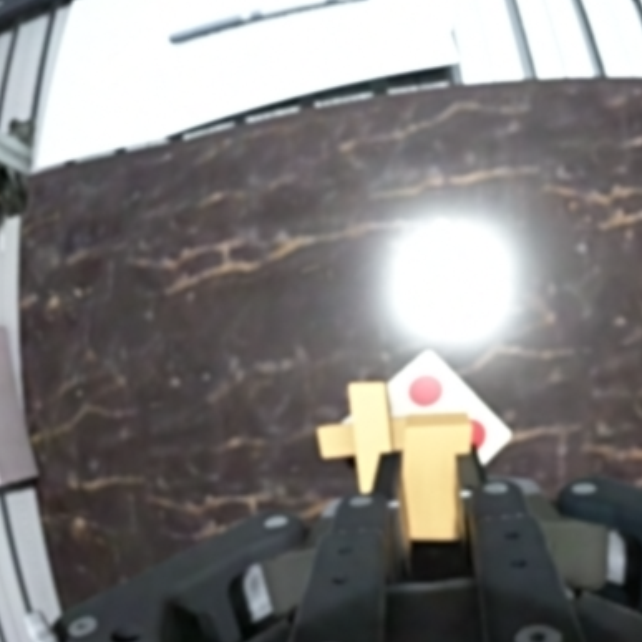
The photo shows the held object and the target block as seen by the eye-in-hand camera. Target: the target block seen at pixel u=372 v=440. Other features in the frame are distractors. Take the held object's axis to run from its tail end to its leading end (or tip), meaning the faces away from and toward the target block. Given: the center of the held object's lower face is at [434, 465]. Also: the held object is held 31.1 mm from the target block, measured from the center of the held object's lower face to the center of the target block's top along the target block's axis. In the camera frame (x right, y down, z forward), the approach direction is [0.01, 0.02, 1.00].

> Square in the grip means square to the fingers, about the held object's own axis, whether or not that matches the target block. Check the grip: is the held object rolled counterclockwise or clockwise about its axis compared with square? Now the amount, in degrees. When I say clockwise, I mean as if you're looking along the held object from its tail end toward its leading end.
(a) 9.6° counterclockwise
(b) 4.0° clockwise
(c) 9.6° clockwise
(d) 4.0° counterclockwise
c

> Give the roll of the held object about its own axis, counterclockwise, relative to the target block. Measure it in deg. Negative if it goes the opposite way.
-10.1

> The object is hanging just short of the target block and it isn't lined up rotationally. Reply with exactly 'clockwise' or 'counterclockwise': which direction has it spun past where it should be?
clockwise

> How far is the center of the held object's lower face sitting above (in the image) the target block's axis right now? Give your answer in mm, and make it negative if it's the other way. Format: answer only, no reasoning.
-4.4

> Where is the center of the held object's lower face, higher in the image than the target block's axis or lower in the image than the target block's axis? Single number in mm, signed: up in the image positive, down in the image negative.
-4.4

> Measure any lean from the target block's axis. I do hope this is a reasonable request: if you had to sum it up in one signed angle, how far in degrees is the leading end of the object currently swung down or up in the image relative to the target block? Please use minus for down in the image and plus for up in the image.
+13.8°

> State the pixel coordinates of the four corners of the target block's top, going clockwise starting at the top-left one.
[348, 384], [384, 381], [396, 494], [361, 497]

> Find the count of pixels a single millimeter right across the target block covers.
2.7

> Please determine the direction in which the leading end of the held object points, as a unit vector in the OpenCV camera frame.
[0.00, -0.22, 0.98]

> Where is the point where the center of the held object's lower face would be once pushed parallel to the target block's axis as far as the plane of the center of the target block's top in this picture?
[435, 452]

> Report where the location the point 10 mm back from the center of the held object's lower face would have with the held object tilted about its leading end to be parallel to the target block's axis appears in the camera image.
[433, 470]
